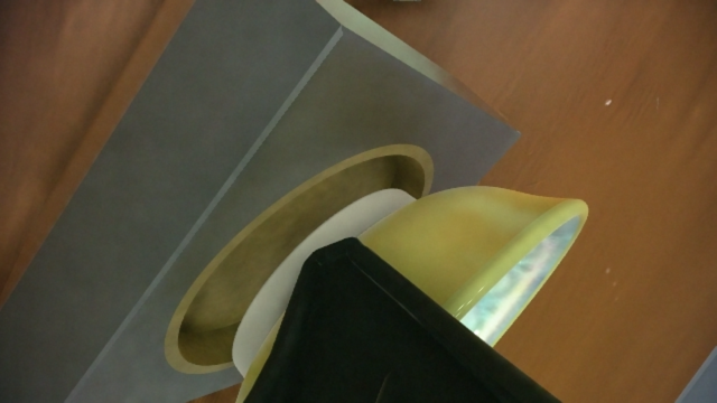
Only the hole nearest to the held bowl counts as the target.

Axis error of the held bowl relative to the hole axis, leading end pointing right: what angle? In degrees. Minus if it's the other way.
-6

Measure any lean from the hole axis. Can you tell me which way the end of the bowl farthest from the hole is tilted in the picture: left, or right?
Right

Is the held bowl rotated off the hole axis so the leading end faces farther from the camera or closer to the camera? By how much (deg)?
Farther, 1 deg
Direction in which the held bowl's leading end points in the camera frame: [-0.70, -0.61, 0.38]
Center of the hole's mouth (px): (313, 266)
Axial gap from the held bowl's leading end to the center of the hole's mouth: 0.8 cm
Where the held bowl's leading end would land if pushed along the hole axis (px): (311, 261)

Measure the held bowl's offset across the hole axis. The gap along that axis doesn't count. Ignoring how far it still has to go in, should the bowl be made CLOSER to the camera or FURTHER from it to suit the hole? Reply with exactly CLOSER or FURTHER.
FURTHER

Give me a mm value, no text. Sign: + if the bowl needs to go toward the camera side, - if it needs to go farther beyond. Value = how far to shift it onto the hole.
-4
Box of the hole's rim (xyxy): [178, 155, 424, 365]
